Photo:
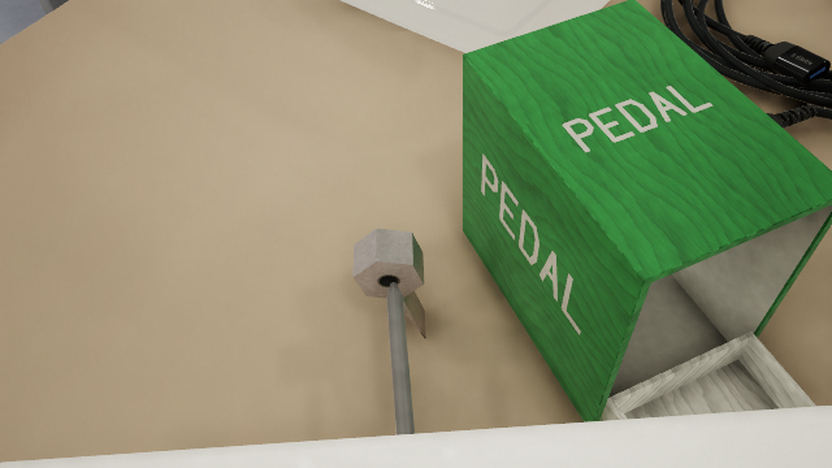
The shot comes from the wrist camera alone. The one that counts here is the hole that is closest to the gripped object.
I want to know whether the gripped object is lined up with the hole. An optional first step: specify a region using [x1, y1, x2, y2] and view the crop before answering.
[330, 220, 460, 350]
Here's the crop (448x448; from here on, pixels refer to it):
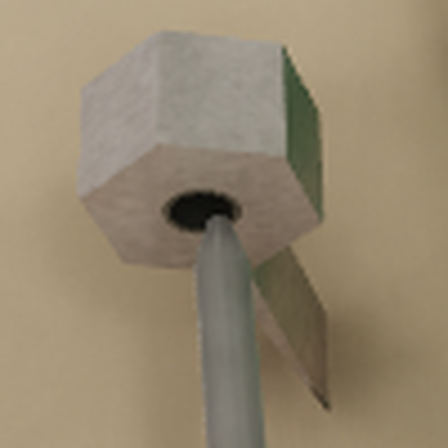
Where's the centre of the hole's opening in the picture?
(202, 211)
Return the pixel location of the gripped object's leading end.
(218, 219)
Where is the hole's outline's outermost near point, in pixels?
(201, 193)
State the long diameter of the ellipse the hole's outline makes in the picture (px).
65 px
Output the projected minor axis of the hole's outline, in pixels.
37 px
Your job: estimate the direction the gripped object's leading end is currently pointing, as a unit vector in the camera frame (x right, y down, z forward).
[-0.09, -0.78, 0.62]
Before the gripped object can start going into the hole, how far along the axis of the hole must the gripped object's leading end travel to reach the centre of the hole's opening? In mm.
3 mm
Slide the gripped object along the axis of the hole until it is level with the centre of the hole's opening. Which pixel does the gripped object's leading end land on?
(217, 199)
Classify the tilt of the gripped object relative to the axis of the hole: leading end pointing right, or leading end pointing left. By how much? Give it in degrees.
left, 3°
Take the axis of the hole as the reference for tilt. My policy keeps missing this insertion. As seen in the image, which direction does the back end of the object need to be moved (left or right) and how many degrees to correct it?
Left, 3 degrees
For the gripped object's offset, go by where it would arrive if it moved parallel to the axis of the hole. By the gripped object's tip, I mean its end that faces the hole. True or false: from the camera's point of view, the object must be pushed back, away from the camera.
True
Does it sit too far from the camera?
No.
